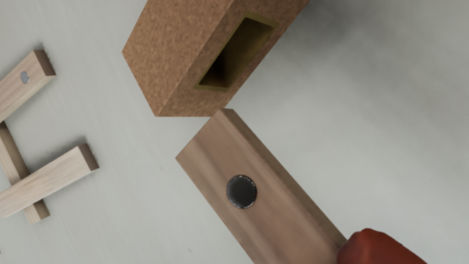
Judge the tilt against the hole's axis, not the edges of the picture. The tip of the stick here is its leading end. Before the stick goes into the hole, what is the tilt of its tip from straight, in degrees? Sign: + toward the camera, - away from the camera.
+8°
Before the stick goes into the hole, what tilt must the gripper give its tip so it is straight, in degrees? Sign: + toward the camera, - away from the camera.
-8°
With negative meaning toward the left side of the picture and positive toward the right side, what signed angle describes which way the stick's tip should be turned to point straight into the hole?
+7°
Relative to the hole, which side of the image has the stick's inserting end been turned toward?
Left
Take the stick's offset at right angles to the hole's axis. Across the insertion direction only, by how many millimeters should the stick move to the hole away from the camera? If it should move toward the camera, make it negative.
-1.1 mm
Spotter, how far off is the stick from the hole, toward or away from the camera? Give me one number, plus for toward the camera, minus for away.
-1.1 mm
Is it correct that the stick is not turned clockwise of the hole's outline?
No
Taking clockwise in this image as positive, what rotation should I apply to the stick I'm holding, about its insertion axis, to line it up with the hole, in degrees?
-13°
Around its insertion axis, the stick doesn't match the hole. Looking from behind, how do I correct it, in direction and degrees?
Counter-clockwise by 13°
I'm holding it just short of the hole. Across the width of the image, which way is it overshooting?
To the left.
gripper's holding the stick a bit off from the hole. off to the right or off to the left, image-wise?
to the left
